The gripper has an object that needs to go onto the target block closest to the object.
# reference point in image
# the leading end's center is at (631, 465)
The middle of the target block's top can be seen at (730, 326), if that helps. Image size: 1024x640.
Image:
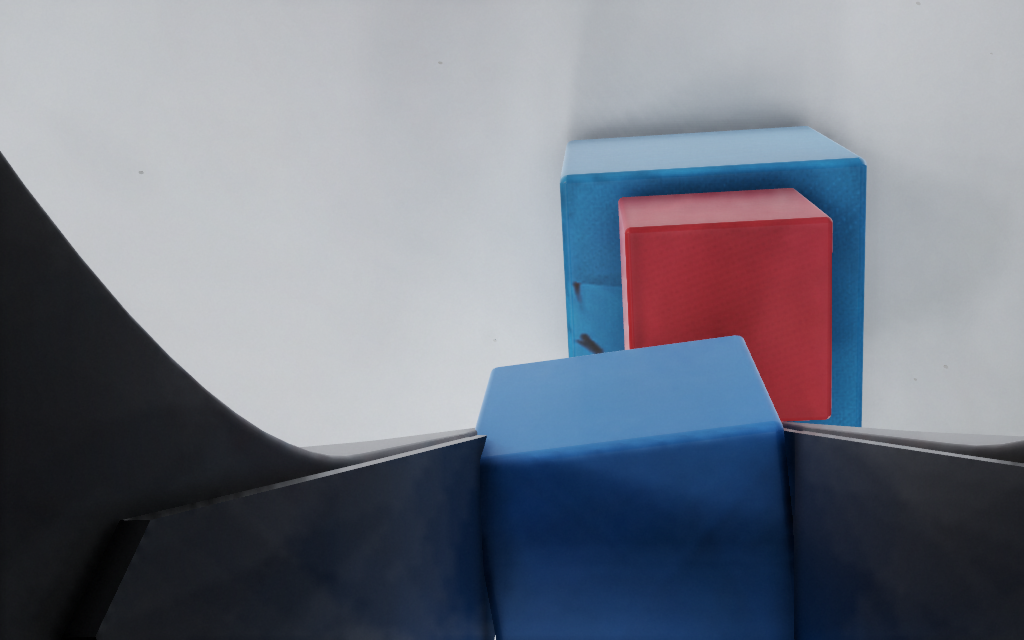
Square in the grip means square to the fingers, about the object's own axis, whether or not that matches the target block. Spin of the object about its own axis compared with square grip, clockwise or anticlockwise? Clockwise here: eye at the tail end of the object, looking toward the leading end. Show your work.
Across its leading end, its midline runs from (509, 480) to (756, 450)
Square in the fingers, that would run from (507, 466) to (756, 464)
So it's rolled about 7° anticlockwise
=> Anticlockwise

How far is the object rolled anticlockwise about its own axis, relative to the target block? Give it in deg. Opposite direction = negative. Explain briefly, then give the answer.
Across its leading end, its midline runs from (509, 480) to (756, 450)
Matched to the target block, that would run from (507, 469) to (756, 461)
So it's rolled about 6° anticlockwise
=> +6

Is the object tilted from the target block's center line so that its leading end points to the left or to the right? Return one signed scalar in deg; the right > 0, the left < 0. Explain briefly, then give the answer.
Leading end at (631, 465)
20 mm back along its center line: (636, 543)
If it were straight, that would be at (637, 542)
The difference has a component of 1.4 px to the left
At about 9.87 px/mm, that's 1.4 / 9.87 = 0.1 mm
Its tail end leans asin(0.1 / 20) = 0° that way
=> 0

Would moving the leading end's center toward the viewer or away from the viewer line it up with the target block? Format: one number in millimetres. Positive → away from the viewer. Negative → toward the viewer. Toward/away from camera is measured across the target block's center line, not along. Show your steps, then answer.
Leading end at (631, 465), target block at (730, 326)
Gap along the axis ≈ 30.2 mm
Pushed straight on, it lands at (624, 383)
Its miss has a component of 31.0 px away from the viewer
Scale that way ≈ 6.68 px/mm
Offset = 31.0 / 6.68 = 4.6 mm
=> -4.6

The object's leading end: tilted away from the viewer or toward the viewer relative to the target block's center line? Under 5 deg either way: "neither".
neither

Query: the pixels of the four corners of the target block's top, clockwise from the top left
(624, 227), (835, 216), (833, 422), (632, 429)

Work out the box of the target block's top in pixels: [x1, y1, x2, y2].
[624, 216, 835, 429]

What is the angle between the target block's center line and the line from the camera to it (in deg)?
17 deg

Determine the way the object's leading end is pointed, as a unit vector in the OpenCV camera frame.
[0.07, -0.27, 0.96]
